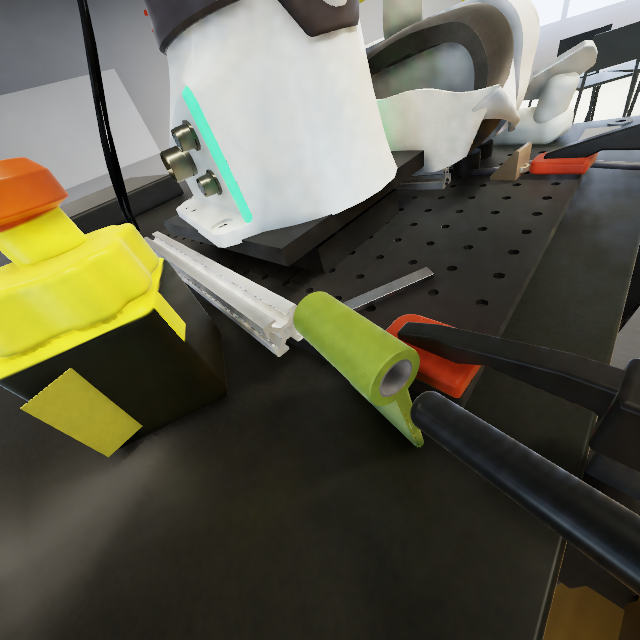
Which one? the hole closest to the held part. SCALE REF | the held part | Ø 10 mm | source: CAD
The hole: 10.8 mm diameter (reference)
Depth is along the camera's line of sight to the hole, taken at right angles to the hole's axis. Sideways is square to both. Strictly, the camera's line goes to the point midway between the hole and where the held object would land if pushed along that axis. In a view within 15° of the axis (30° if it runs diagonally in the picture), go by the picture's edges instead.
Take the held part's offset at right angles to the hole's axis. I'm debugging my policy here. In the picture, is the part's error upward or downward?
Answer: Downward
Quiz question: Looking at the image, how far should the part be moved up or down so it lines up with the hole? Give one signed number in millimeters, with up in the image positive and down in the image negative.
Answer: +1.6 mm
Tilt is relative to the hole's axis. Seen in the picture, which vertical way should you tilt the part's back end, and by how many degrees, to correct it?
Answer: Down, 5°
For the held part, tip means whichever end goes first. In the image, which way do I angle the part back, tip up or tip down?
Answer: Tip up
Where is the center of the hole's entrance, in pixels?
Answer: [396, 378]
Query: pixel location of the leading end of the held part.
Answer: [418, 403]
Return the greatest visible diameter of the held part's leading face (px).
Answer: 36
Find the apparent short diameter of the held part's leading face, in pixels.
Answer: 16
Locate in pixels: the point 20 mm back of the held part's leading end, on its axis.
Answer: [499, 459]
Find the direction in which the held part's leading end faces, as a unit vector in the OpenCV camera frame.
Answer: [-0.58, -0.35, 0.74]
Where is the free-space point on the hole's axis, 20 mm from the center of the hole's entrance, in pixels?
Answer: [461, 430]
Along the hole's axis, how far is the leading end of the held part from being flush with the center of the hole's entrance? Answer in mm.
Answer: 8.3 mm
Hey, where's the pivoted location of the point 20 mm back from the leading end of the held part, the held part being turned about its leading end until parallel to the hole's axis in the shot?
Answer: [494, 466]
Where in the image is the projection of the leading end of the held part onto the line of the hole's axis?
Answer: [420, 397]
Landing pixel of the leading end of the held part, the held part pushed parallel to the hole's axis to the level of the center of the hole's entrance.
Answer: [394, 384]
